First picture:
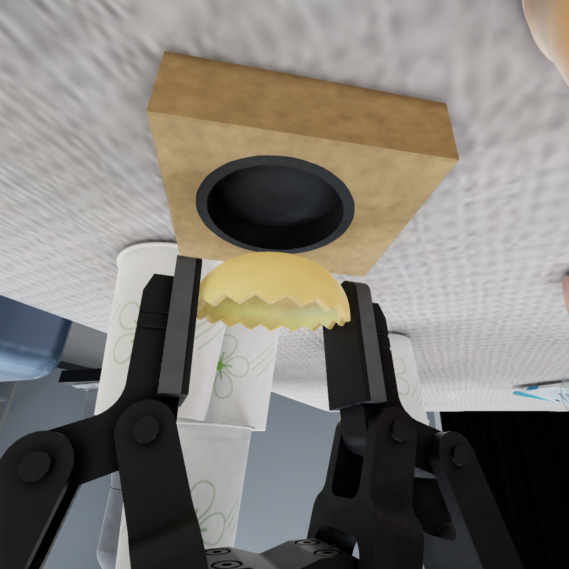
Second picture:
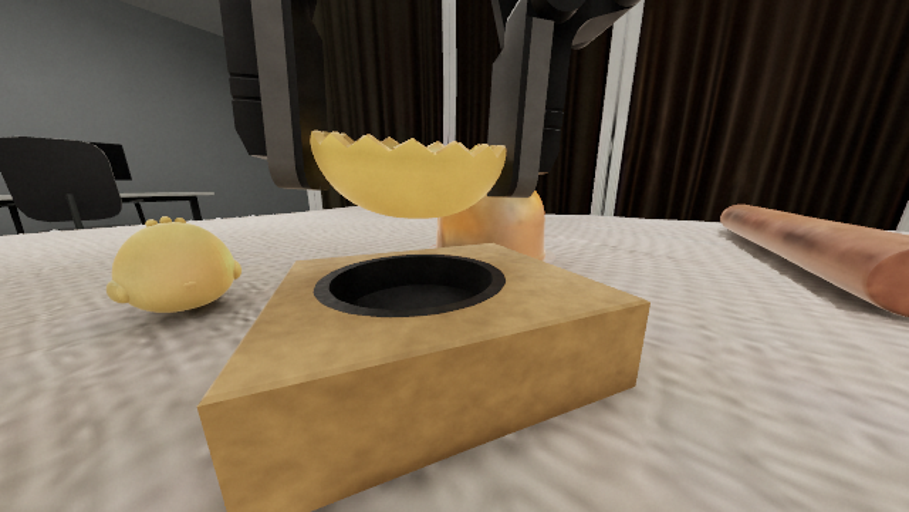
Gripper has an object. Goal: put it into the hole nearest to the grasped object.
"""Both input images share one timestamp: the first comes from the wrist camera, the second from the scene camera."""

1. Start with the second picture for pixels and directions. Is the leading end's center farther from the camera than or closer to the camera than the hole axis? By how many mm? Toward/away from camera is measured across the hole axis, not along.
0.7 mm farther
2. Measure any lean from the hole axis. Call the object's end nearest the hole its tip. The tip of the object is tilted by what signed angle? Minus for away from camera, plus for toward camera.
-9°
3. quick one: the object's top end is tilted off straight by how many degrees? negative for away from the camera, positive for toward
+9°
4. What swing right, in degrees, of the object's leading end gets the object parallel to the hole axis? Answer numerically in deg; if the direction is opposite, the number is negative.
3
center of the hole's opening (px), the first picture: [275, 214]
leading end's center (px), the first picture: [274, 262]
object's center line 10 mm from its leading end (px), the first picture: [272, 292]
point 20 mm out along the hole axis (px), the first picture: [271, 266]
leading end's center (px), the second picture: [412, 210]
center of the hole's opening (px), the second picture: [414, 275]
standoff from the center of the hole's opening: 18.8 mm
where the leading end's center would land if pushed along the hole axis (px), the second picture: [415, 274]
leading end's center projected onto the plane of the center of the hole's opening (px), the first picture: [277, 213]
